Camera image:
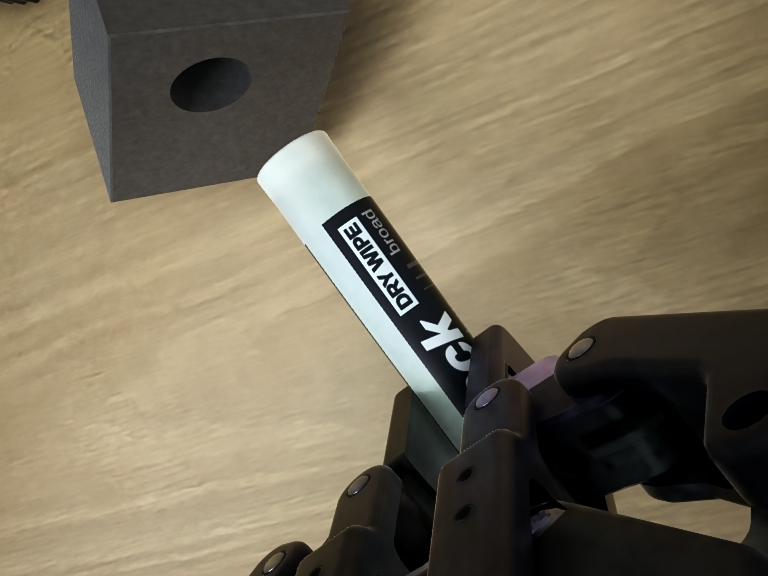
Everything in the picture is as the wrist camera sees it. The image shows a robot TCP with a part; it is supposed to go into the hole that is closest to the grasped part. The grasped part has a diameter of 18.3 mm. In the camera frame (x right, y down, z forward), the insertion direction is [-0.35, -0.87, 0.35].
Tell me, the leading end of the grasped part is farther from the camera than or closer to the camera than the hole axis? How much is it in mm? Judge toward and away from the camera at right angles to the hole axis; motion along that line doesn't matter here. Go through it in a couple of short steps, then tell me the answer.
Leading end at (290, 156), hole at (211, 85)
Gap along the axis ≈ 26.6 mm
Pushed straight in, it lands at (254, 60)
Its miss has a component of 10.0 px closer to the camera
Scale that way ≈ 2.68 px/mm
Offset = 10.0 / 2.68 = 3.7 mm
So: closer, 3.7 mm
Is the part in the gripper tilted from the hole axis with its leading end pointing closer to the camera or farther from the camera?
closer
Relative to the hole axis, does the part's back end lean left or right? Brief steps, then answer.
Leading end at (290, 156)
50 mm back along its center line: (426, 342)
If it were straight, that would be at (370, 362)
The difference has a component of 63.4 px right
At about 4.87 px/mm, that's 63.4 / 4.87 = 13.0 mm
Its back end leans asin(13.0 / 50) = 15° that way, so its leading end points left
So: right
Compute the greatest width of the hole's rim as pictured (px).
84 px
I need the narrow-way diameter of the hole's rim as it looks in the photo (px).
51 px
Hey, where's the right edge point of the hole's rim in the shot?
(251, 72)
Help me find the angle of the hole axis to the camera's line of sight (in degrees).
54°
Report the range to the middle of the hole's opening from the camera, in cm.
21.4 cm
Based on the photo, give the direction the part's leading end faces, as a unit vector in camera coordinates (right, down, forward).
[-0.59, -0.80, 0.10]
